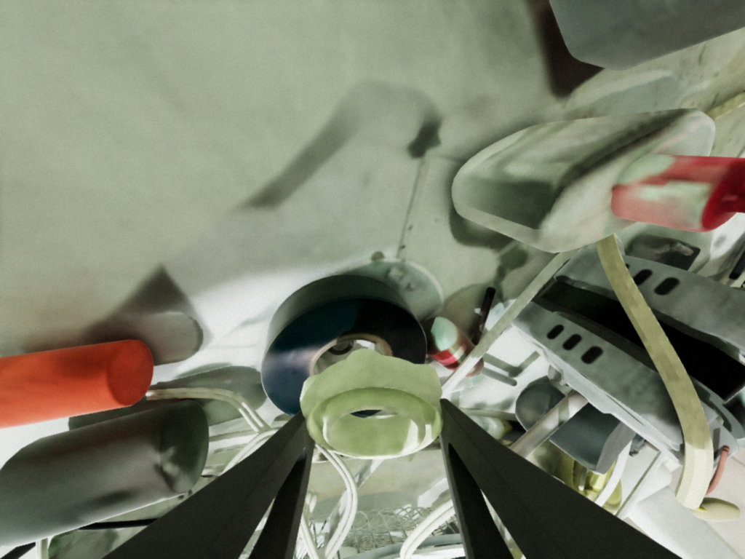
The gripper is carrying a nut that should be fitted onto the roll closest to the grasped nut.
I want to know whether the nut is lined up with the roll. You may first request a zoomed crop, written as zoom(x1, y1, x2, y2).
zoom(180, 179, 560, 559)
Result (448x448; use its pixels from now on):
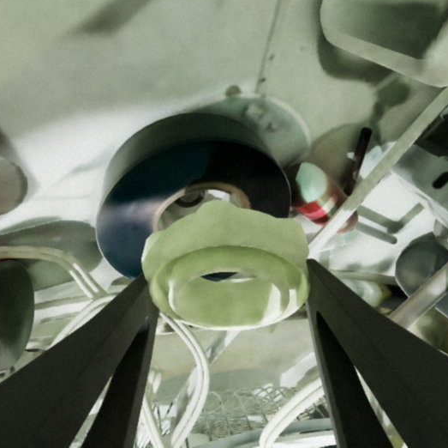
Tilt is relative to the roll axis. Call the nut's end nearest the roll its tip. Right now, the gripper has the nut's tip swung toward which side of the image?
Right
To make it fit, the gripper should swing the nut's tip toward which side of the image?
Left
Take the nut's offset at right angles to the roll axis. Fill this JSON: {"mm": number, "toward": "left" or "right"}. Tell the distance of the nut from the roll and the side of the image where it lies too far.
{"mm": 7, "toward": "right"}
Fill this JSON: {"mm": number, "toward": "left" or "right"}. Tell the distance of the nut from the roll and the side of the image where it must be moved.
{"mm": 7, "toward": "left"}
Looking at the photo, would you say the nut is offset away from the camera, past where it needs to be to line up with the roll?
No
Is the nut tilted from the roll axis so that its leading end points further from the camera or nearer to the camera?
Nearer
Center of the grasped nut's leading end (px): x=228, y=256
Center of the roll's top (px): x=201, y=224
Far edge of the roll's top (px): x=217, y=283
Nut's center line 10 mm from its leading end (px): x=229, y=287
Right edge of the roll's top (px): x=292, y=195
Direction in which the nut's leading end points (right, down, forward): [0.00, -0.53, 0.85]
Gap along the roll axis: 20 mm
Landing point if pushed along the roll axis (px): x=215, y=213
